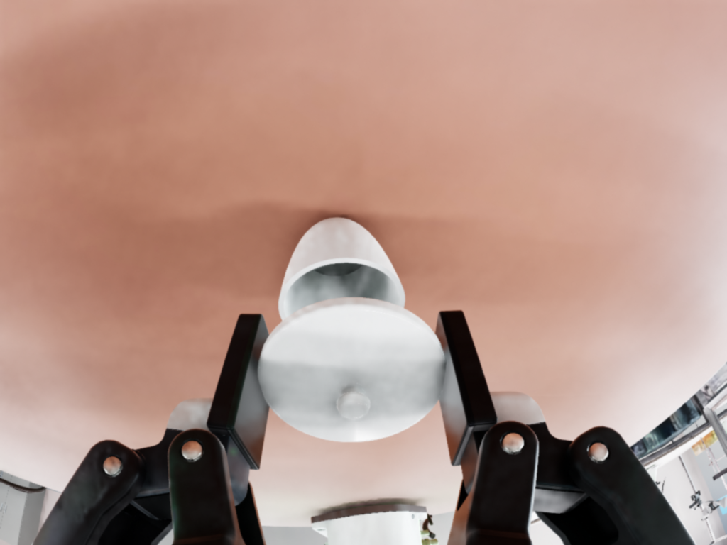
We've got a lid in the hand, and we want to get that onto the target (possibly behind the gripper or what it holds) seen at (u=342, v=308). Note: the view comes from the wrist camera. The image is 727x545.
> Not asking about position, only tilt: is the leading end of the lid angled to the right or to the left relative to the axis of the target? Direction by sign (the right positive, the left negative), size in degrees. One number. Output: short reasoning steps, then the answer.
Leading end at [352, 375]
10 mm back along its center line: [353, 402]
If it were straight, that would be at [356, 407]
The difference has a component of 2.4 px to the left
At about 3.91 px/mm, that's 2.4 / 3.91 = 0.6 mm
Its rear end leans asin(0.6 / 10) = 3° that way, so its leading end points to the right
Answer: +3
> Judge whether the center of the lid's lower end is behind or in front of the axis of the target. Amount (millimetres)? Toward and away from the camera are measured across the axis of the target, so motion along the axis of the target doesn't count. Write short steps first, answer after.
Leading end at [352, 375], target at [342, 308]
Gap along the axis ≈ 29.4 mm
Pushed straight on, it lands at [343, 300]
Its miss has a component of 7.6 px toward the viewer
Scale that way ≈ 2.08 px/mm
Offset = 7.6 / 2.08 = 3.7 mm
Answer: In front, 3.7 mm
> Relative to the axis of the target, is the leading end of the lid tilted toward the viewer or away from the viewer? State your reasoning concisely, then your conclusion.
If it were straight, the lid would be seen about 58° from end-on
It's seen about 43° from end-on
Its rear end leans 58 - 43 = 15° toward the viewer, so its leading end points away from the viewer
Answer: Away
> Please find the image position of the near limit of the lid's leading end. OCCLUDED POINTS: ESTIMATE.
[345, 295]
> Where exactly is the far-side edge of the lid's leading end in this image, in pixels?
[357, 431]
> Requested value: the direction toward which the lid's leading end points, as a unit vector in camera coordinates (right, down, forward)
[-0.04, -0.45, 0.89]
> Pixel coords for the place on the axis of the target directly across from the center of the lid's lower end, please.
[350, 382]
